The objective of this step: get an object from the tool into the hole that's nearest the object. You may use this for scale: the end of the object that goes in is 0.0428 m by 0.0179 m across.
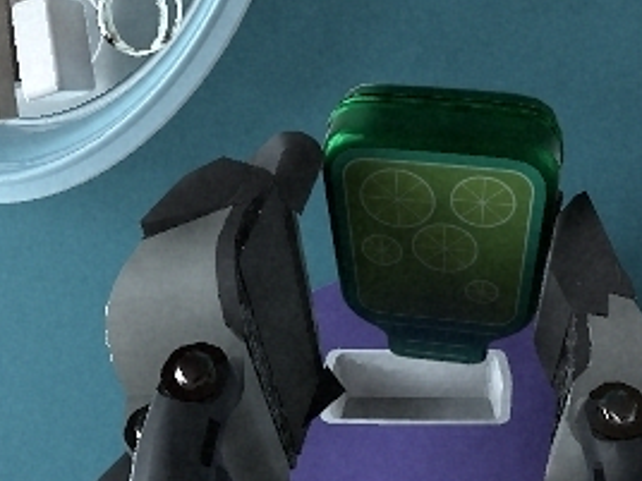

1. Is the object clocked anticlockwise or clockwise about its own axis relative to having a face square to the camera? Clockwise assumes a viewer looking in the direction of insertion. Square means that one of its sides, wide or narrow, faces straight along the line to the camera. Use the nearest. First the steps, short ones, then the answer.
Across its leading end, its midline runs from (394, 331) to (487, 341)
Square to the camera, that would run from (394, 335) to (487, 336)
So it's rolled about 7° clockwise
=> Clockwise
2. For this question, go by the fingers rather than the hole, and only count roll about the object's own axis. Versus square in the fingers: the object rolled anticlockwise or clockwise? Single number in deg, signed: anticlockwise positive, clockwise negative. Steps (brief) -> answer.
Across its leading end, its midline runs from (394, 331) to (487, 341)
Square in the fingers, that would run from (394, 335) to (487, 337)
So it's rolled about 6° clockwise
=> -6
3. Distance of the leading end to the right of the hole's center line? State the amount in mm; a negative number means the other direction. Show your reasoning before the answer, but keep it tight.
Leading end at (441, 336), hole at (415, 385)
Gap along the axis ≈ 22.0 mm
Pushed straight in, it lands at (440, 385)
Its miss has a component of 25.4 px to the right
Scale that way ≈ 3.78 px/mm
Offset = 25.4 / 3.78 = 6.7 mm
=> 6.7
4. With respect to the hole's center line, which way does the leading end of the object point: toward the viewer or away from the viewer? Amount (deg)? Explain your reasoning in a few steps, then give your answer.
If it were straight, the object would be seen about 37° from end-on
It's seen about 36° from end-on
Its rear end leans 37 - 36 = 1° toward the viewer, so its leading end points away from the viewer
=> Away, 1°
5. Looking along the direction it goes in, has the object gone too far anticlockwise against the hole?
No
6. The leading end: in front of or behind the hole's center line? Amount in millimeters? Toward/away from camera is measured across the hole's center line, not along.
In front, 0.3 mm
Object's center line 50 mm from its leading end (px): (443, 173)
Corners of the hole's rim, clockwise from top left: (333, 352), (500, 353), (504, 420), (325, 418)
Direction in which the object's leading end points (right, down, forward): [0.03, 0.66, 0.75]
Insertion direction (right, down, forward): [0.03, 0.67, 0.74]
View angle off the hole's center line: 33°
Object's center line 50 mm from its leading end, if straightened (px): (441, 172)
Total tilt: 1°
